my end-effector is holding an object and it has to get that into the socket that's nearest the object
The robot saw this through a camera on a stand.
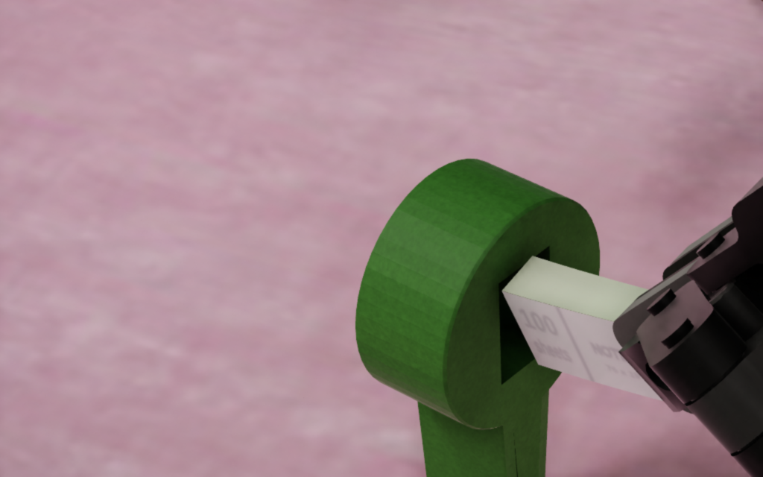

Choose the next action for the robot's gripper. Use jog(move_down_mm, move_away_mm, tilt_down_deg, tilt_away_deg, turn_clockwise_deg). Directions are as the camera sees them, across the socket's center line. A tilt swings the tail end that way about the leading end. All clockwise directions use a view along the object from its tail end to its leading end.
jog(1.6, 6.3, 8, 11, 14)
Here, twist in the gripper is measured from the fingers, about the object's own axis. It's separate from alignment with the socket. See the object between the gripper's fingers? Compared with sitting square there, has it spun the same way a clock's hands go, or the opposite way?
It has spun the opposite way to a clock's hands, by 5°.
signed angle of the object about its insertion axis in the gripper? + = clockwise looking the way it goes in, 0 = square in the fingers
-5°
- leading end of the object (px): (535, 310)
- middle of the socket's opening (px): (525, 315)
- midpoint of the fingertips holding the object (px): (703, 323)
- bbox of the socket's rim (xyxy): [498, 245, 551, 385]
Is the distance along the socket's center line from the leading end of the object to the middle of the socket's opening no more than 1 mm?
no
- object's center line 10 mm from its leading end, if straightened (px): (577, 330)
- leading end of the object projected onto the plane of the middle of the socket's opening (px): (513, 300)
